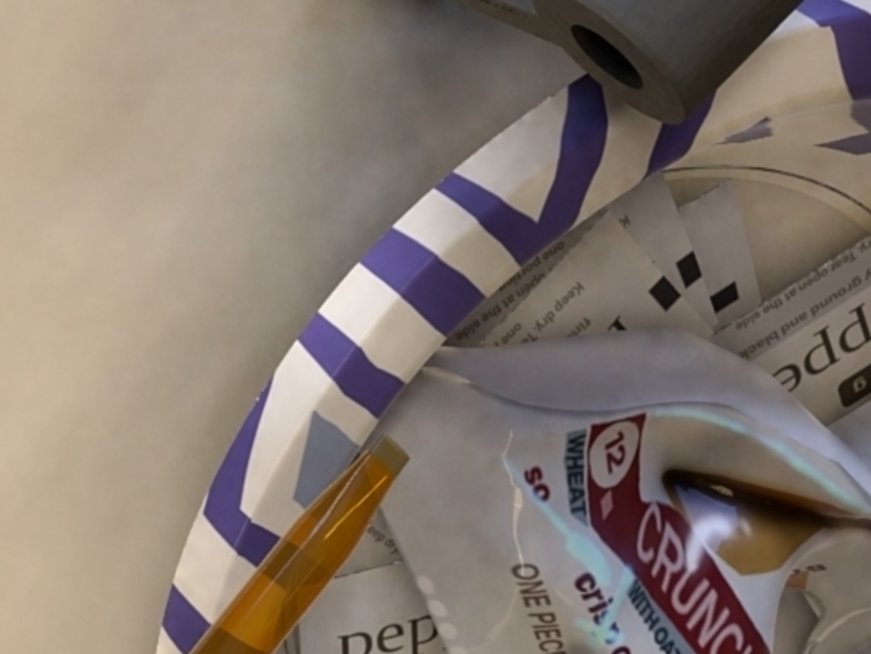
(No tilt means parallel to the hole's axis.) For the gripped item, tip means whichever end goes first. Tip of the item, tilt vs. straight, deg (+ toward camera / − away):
-12°
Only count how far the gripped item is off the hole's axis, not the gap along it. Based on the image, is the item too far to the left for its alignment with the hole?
No
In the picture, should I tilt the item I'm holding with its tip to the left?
No
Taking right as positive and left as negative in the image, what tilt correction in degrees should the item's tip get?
5°
